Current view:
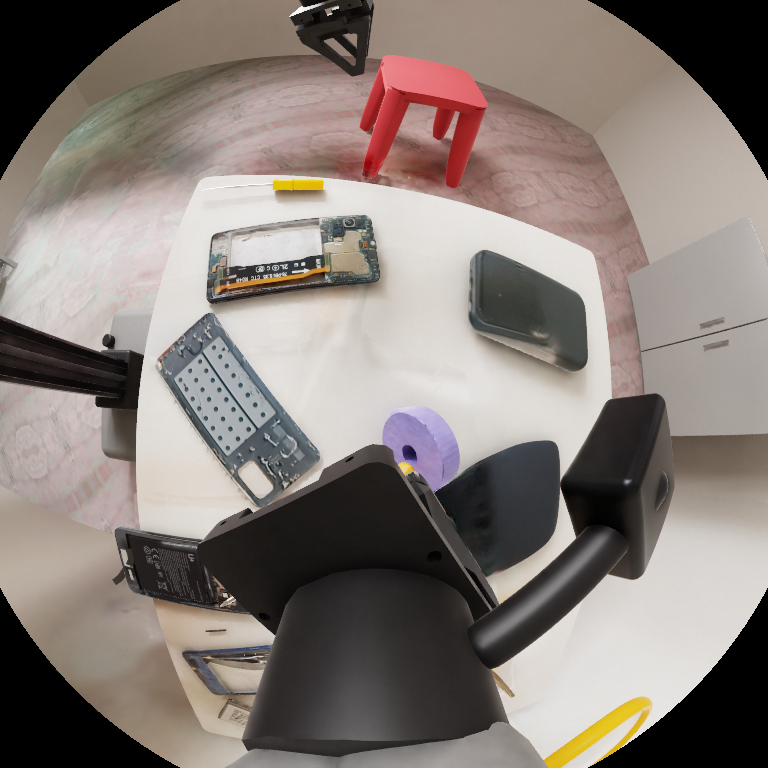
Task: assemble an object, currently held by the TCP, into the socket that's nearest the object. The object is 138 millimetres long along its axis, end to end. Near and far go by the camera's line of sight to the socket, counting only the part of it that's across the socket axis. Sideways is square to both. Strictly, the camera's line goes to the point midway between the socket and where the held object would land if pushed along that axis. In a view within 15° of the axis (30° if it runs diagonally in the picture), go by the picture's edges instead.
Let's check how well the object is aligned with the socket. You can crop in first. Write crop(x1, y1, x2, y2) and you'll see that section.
crop(360, 420, 460, 520)
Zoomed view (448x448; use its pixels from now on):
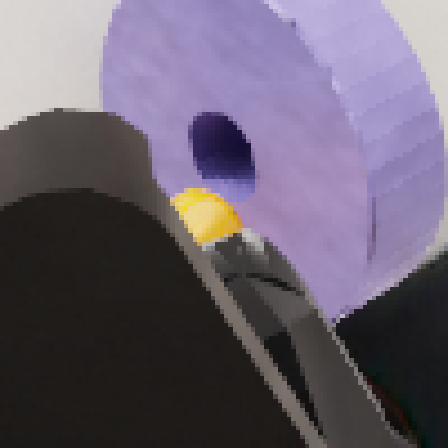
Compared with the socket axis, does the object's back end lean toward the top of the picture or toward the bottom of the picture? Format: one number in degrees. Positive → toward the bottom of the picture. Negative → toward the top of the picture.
+13
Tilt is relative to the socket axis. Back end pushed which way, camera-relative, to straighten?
Toward the camera.
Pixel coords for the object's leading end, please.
(223, 216)
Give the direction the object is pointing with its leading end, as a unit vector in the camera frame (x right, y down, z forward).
[0.73, -0.47, 0.50]
